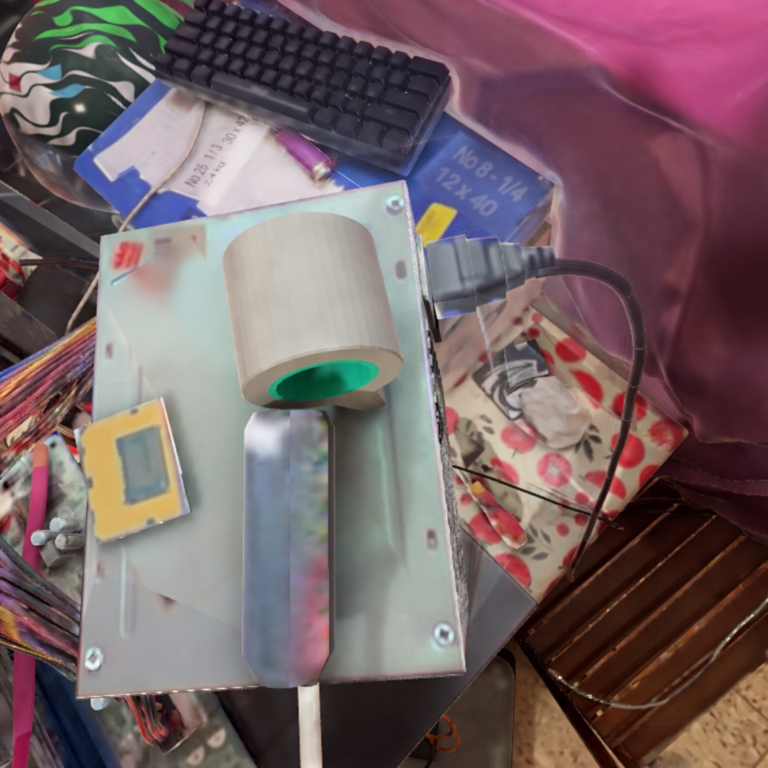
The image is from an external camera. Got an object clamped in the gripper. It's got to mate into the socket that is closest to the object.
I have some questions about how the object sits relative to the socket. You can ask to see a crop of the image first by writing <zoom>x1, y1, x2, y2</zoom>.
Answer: <zoom>120, 280, 570, 730</zoom>
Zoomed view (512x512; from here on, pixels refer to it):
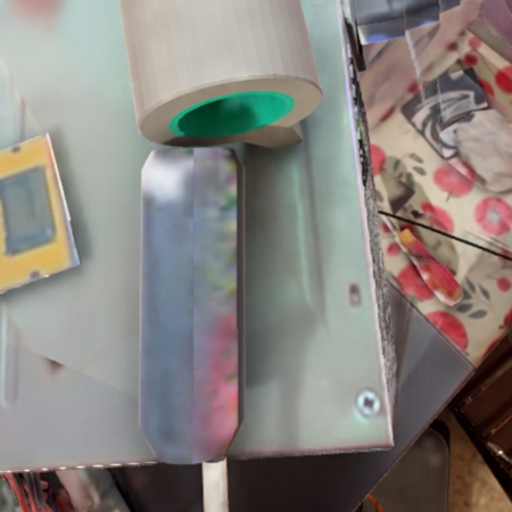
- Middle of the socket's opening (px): [232, 116]
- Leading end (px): [193, 146]
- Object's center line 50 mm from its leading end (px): [196, 383]
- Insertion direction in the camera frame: [-0.21, -0.93, 0.30]
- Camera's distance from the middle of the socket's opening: 13.4 cm
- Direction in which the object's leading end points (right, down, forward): [-0.03, -0.99, 0.11]
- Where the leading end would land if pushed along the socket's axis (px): [192, 138]

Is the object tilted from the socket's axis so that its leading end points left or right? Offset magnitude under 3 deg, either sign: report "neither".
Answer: Right

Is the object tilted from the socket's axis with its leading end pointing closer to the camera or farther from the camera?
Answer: Closer

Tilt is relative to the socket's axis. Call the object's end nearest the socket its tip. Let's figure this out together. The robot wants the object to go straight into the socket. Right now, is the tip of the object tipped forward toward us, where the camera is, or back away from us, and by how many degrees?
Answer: Forward toward us, 13 degrees.

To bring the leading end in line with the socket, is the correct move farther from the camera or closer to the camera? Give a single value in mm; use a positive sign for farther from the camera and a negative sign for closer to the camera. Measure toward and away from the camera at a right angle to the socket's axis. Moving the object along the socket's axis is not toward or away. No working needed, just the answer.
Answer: -9.8

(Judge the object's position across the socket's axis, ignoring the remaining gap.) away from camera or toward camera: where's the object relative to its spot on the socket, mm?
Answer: away from camera, 9.8 mm

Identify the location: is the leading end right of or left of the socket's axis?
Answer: Left
